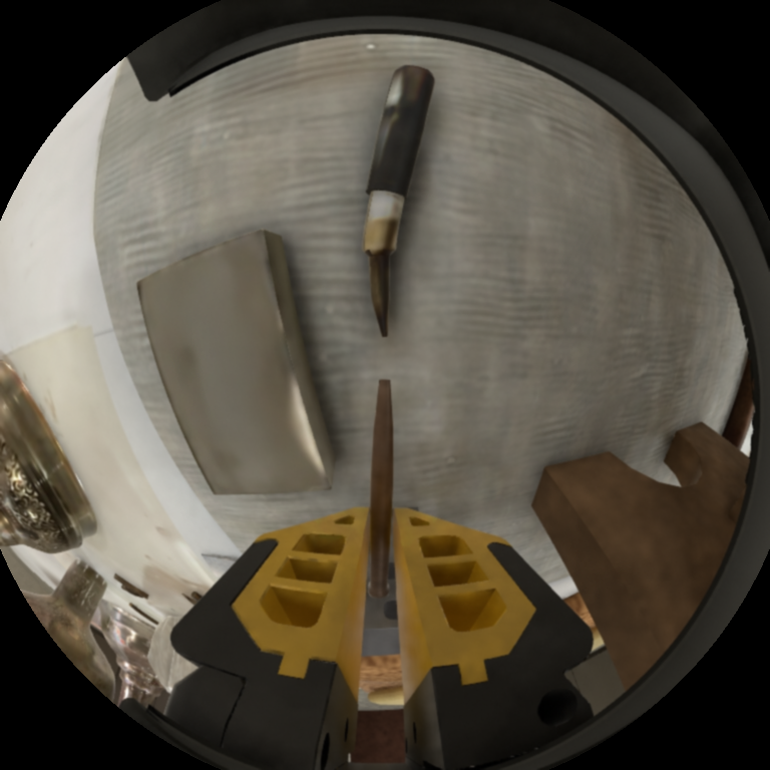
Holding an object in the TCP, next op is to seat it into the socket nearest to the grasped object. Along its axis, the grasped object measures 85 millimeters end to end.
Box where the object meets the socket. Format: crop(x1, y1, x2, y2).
crop(320, 530, 430, 640)
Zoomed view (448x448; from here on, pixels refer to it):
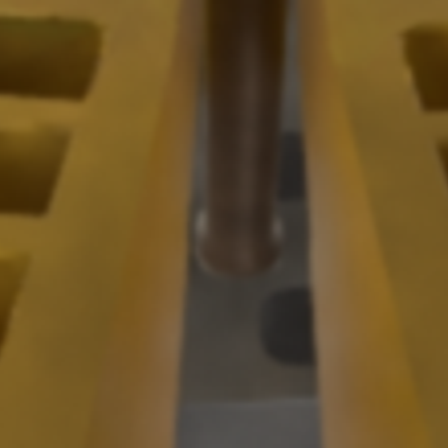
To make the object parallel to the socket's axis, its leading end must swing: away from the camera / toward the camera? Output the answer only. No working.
away
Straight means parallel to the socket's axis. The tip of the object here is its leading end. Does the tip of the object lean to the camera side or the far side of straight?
It leans to the camera side, by 8.7°.
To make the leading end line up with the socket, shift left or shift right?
right
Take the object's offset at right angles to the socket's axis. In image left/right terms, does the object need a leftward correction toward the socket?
No
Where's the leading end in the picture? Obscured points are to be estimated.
[238, 250]
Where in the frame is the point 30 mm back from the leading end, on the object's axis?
[244, 47]
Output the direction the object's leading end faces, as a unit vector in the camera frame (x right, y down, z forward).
[-0.03, 0.97, 0.24]
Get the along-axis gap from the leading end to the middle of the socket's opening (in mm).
20 mm
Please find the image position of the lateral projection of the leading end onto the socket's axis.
[314, 250]
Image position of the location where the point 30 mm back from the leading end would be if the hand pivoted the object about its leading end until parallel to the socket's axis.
[240, 89]
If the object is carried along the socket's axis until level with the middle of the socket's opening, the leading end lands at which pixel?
[238, 325]
